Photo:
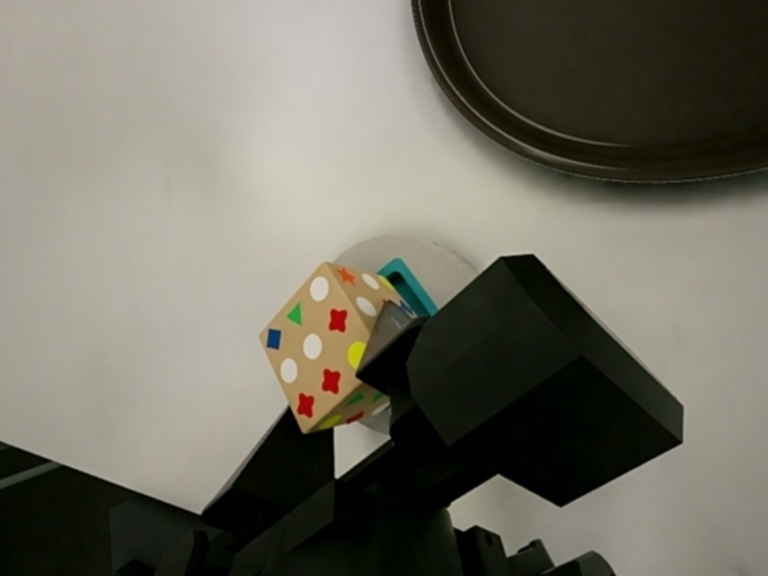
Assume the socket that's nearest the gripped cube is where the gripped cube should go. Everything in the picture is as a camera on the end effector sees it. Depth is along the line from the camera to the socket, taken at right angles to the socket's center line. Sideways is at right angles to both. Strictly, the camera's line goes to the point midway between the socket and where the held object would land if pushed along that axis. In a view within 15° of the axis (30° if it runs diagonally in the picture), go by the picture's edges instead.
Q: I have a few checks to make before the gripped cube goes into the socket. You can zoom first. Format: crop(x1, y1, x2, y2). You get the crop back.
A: crop(260, 230, 480, 450)
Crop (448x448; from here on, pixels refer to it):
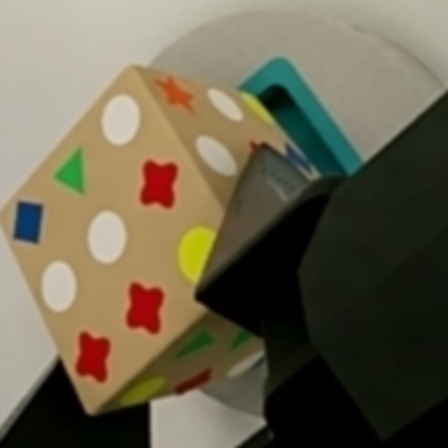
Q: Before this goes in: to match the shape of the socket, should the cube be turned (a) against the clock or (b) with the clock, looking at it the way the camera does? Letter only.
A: b
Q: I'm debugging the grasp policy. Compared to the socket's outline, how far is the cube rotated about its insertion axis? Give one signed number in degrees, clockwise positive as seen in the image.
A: -7.7°
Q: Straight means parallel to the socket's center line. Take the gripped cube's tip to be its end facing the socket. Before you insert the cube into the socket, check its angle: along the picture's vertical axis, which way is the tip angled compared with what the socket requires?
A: Down
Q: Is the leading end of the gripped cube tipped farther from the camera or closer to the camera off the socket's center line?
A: Closer
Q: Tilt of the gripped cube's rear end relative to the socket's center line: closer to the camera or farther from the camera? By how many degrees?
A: 3.3° farther
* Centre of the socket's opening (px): (262,215)
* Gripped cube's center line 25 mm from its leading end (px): (194,235)
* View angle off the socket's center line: 27.7°
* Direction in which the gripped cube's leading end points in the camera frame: [0.55, 0.11, 0.83]
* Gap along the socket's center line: 11 mm
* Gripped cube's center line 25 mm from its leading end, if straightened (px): (203,250)
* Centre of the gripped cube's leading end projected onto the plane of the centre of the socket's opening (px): (266,227)
